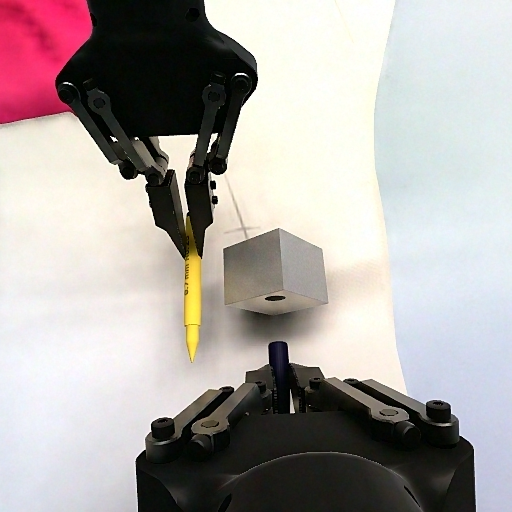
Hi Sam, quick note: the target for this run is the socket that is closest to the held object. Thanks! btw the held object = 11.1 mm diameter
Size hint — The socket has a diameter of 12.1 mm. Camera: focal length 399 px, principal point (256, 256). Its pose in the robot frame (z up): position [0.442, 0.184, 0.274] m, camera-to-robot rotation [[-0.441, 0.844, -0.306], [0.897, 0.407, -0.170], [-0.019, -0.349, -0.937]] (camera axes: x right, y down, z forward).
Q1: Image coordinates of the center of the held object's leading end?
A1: (277, 343)

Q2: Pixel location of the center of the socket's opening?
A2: (275, 298)

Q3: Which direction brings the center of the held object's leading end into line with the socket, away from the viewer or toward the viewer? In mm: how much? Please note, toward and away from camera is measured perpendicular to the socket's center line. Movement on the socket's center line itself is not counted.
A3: Can't tell exactly from this view: somewhere between 8 mm toward and 2 mm away. I'd look again from closer, or from another side.

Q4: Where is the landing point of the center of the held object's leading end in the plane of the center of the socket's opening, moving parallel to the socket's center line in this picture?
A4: (274, 299)

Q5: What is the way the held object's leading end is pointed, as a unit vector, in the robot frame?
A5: [-0.87, -0.47, -0.15]

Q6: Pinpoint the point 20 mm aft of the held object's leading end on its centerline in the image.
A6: (280, 380)

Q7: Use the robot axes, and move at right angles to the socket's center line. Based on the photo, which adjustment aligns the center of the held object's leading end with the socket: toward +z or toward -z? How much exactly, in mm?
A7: Can't tell exactly from this view: somewhere between 1 mm +z and 11 mm +z. A closer look or another angle would help.

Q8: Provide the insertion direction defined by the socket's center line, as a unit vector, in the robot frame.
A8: [-0.87, -0.48, 0.00]

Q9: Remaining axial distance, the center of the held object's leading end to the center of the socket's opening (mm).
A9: 26 mm

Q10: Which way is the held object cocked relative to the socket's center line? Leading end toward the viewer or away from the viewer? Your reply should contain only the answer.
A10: Away

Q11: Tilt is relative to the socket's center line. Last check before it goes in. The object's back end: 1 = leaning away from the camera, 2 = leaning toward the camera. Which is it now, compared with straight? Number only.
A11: 2

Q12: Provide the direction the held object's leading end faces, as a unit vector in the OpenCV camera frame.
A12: [-0.04, -0.87, 0.49]

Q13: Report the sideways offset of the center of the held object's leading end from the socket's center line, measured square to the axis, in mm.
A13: 3
